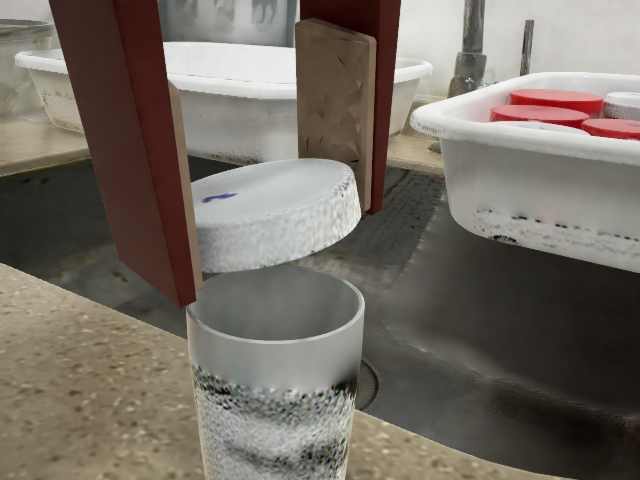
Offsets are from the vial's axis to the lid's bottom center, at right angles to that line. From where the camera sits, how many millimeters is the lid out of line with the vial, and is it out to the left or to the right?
2.8 mm, to the left
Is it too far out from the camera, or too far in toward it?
Too far out from the camera, 3.1 mm.
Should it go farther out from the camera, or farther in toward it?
Farther in toward the camera, 3.1 mm.
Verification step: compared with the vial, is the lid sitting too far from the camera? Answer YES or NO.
YES
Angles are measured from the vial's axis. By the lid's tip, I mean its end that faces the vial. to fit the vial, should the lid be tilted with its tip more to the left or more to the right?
left
